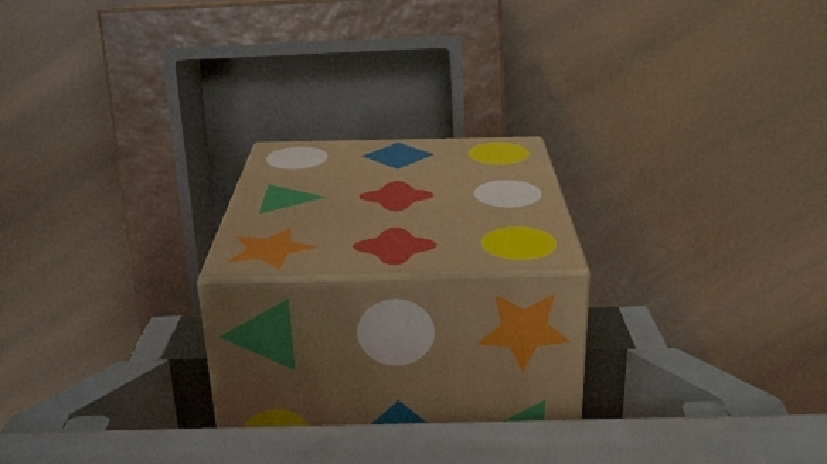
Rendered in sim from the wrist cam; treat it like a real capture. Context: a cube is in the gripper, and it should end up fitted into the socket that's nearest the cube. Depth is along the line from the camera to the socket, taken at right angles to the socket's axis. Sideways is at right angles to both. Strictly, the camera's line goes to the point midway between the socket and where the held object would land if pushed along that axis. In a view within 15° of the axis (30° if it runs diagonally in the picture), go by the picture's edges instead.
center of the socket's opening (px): [321, 188]
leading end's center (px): [402, 265]
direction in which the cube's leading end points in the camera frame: [-0.02, -0.43, 0.90]
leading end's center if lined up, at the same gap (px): [311, 204]
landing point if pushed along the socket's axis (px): [406, 246]
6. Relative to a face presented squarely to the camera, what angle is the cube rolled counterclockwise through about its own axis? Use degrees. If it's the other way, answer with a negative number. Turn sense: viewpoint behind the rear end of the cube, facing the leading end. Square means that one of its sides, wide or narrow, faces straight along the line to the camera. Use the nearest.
2.5
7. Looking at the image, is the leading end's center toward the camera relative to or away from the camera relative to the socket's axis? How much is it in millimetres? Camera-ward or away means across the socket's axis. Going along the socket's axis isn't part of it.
away, 4.9 mm
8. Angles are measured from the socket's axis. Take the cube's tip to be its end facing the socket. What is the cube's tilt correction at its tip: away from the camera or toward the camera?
The tip needs 8.8° away from the camera.
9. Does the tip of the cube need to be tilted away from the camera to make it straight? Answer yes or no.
yes
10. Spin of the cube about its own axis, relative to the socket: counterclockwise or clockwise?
clockwise
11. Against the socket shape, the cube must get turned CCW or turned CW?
CCW
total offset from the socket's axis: 21.6 mm
